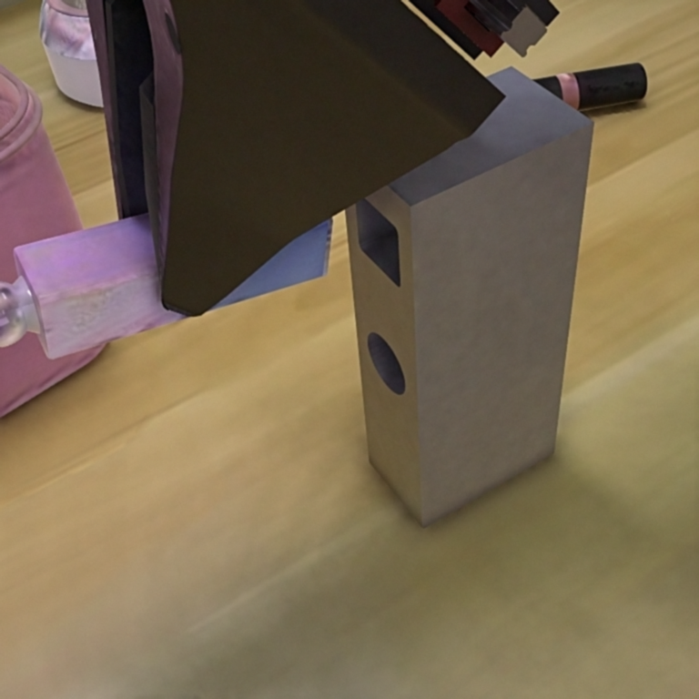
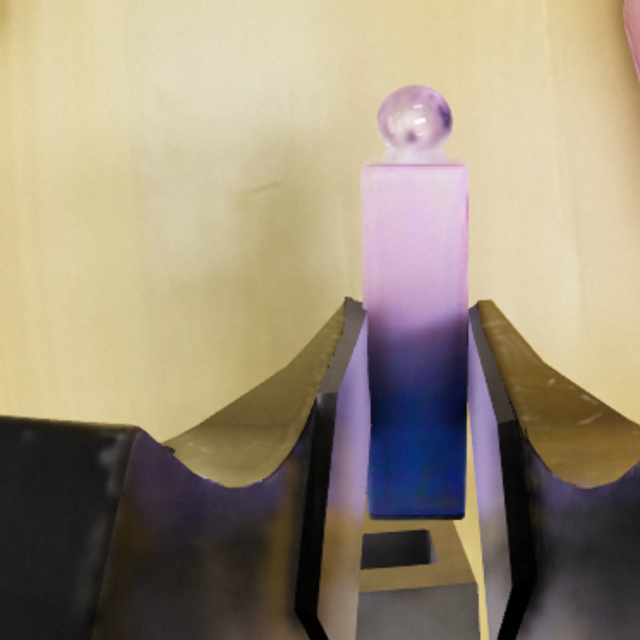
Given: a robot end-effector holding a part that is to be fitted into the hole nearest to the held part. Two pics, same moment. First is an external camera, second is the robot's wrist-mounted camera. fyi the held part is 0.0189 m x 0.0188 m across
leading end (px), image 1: (313, 224)
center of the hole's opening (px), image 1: (377, 239)
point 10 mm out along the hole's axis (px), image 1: (343, 255)
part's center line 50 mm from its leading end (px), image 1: (113, 281)
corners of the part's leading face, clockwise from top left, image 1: (298, 171), (334, 217), (328, 277), (293, 230)
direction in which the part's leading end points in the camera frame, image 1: [0.87, -0.30, 0.39]
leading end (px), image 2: (416, 499)
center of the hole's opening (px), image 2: (388, 549)
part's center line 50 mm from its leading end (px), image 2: (415, 260)
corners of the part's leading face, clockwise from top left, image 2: (372, 479), (460, 478), (465, 521), (368, 521)
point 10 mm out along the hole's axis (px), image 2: (385, 507)
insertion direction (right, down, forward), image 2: [0.06, 0.99, -0.10]
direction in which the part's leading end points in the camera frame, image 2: [0.01, 1.00, 0.04]
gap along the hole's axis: 14 mm
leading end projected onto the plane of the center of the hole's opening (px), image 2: (420, 560)
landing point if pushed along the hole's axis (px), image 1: (362, 202)

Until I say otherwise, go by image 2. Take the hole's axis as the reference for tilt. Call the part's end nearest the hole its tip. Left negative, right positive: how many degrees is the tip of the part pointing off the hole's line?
-3°

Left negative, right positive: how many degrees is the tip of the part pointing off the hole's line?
-3°

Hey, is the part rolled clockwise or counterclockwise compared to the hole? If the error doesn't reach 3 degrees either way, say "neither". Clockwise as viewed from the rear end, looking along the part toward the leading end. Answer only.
clockwise

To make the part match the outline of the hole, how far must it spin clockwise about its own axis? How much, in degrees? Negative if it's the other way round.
-5

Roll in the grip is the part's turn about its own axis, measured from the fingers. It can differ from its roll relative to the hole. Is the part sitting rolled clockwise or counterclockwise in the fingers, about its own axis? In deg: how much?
0 degrees

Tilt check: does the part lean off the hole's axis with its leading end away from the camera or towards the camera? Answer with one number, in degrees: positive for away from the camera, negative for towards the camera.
8

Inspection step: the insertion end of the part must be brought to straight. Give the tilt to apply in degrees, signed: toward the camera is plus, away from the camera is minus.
8°

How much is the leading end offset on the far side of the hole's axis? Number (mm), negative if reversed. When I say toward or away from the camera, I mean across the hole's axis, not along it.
-7

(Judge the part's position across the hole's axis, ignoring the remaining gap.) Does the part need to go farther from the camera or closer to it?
Farther from the camera, by 7 mm.
